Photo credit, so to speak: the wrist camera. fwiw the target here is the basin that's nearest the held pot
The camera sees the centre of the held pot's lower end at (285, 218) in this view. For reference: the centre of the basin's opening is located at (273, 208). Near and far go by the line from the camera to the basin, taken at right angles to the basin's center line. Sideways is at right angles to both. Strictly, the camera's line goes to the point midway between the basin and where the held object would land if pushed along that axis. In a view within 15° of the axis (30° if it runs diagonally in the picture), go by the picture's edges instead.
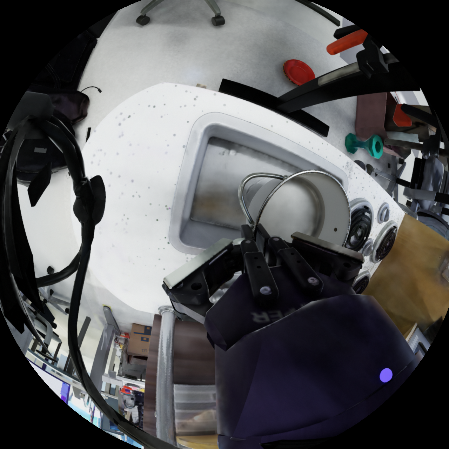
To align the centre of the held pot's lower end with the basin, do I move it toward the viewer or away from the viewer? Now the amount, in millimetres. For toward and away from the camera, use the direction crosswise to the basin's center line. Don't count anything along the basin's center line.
Toward, 20 mm

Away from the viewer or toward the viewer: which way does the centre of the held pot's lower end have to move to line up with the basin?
Toward

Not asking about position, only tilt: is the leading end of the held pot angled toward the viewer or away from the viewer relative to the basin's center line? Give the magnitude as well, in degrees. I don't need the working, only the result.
Away, 5.8°

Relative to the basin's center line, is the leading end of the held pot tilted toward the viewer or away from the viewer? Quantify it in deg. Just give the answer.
Away, 5.8°

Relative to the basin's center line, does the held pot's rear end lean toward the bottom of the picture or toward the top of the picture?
Up

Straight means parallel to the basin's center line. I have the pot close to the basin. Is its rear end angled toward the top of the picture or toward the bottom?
Top
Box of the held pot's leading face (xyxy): [249, 180, 315, 252]
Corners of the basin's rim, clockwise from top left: (206, 120), (345, 181), (306, 263), (176, 244)
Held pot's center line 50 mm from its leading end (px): (305, 229)
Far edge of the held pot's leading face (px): (306, 237)
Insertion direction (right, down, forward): [-0.13, -0.43, 0.89]
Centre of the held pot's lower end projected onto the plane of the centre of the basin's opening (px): (283, 216)
